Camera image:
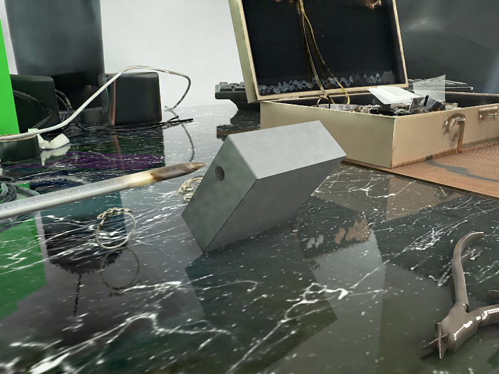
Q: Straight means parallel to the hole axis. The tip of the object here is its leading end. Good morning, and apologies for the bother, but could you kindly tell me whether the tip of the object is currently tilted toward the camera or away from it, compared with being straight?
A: Toward

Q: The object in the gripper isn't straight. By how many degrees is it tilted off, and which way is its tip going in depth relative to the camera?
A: 12°, tip toward the camera

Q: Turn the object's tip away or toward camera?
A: away

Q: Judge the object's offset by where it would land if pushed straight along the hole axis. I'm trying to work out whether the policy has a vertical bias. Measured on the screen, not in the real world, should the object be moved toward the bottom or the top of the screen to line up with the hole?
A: Bottom

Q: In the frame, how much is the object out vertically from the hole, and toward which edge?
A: 4.9 mm, toward the top edge
